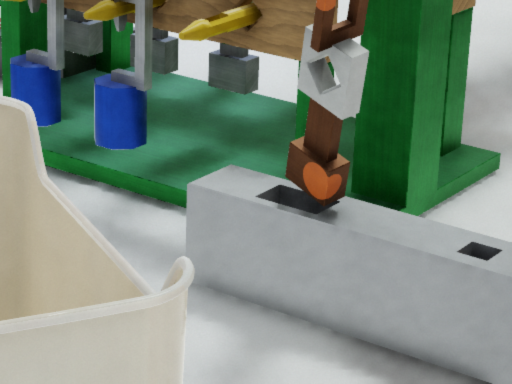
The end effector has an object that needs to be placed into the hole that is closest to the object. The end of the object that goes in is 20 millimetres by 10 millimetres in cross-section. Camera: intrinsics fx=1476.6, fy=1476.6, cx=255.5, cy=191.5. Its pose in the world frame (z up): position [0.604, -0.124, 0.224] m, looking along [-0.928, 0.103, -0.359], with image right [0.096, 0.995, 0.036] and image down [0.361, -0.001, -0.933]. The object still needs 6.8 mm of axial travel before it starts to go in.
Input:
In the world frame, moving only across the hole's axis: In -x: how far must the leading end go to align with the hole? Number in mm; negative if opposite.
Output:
+5.8
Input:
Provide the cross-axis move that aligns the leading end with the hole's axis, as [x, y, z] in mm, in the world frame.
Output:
[-5.8, -4.8, 0.0]
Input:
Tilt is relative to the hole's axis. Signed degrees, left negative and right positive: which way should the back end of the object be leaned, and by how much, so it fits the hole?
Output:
-4°
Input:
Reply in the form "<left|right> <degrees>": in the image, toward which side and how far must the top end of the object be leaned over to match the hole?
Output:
left 4
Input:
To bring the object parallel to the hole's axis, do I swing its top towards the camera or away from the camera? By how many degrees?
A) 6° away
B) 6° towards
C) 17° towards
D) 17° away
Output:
D
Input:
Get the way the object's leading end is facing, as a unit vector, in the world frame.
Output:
[-0.30, -0.03, -0.95]
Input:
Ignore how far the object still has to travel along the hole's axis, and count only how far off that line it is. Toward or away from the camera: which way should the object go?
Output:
Away from the camera
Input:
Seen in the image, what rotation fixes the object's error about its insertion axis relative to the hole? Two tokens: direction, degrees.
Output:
anticlockwise 13
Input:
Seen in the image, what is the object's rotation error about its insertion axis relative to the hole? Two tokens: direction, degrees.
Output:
clockwise 13
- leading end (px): (314, 186)
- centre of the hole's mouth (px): (297, 199)
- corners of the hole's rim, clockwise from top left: (254, 196), (279, 184), (340, 201), (316, 214)
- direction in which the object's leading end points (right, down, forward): [-0.10, 0.78, 0.62]
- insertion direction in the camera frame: [-0.04, 0.93, 0.36]
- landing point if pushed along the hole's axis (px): (313, 205)
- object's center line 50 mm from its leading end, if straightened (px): (322, 45)
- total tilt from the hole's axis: 17°
